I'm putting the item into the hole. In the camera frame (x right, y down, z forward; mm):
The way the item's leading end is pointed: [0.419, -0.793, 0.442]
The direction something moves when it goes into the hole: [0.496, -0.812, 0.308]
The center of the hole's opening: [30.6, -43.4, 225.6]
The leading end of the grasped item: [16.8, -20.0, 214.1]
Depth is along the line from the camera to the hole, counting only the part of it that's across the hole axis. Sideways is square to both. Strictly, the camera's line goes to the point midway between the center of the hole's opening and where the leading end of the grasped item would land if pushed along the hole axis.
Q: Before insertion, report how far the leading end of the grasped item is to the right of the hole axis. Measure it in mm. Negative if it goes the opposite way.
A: 0
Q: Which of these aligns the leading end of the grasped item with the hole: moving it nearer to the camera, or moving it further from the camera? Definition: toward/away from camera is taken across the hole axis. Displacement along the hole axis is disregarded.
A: Further
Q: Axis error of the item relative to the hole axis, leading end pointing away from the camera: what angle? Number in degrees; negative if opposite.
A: 8
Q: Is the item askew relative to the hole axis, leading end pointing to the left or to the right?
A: Left
